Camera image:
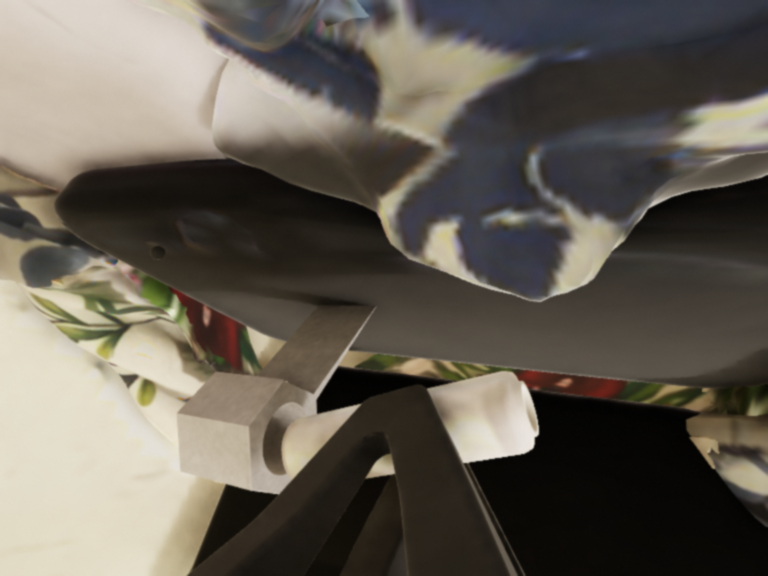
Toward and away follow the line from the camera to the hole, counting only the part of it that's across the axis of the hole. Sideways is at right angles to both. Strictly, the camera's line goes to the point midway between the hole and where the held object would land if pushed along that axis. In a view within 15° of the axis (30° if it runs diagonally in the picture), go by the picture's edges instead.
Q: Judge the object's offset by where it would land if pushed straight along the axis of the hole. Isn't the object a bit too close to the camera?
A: Yes
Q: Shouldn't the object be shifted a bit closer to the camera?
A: No
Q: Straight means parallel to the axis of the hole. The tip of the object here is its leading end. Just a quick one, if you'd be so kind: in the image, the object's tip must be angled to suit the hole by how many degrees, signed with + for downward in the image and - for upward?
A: -17°
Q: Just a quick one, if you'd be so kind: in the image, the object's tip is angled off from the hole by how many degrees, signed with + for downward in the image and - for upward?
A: +17°
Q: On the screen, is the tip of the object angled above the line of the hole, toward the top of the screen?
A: No
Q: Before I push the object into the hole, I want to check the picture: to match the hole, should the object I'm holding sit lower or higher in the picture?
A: higher
